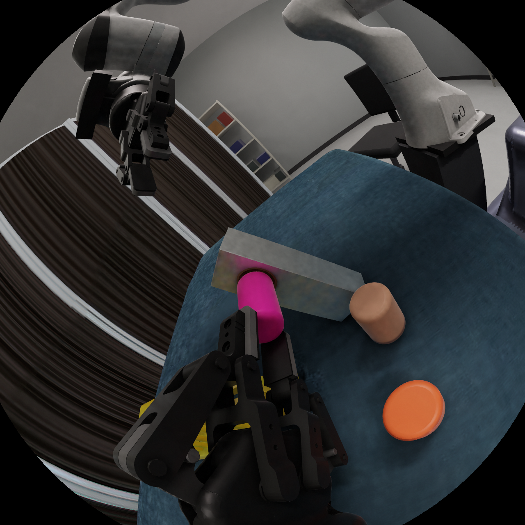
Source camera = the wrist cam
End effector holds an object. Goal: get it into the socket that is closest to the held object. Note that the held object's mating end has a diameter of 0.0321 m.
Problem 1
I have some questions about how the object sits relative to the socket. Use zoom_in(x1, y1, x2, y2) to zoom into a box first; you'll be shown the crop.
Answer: zoom_in(190, 230, 320, 360)
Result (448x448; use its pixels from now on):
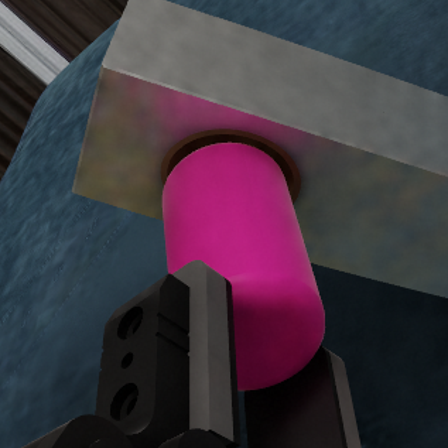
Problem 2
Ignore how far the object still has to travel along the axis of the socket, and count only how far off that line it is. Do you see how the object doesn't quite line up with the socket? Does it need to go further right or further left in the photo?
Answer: It needs to go further right.
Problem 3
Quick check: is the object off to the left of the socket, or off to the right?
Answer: It's off to the left.
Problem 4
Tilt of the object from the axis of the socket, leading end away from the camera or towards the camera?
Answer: Away
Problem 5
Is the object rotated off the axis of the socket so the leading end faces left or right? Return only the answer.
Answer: Left
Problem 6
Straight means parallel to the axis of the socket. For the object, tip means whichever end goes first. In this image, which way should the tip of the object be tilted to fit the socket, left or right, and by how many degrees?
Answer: Right, 13 degrees
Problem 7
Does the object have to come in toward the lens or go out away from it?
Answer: out
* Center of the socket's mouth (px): (230, 180)
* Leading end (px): (224, 197)
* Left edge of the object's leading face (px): (162, 194)
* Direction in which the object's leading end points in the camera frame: [-0.17, -0.42, 0.89]
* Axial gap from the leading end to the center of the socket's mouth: 8 mm
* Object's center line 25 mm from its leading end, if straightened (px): (211, 278)
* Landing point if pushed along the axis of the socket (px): (228, 176)
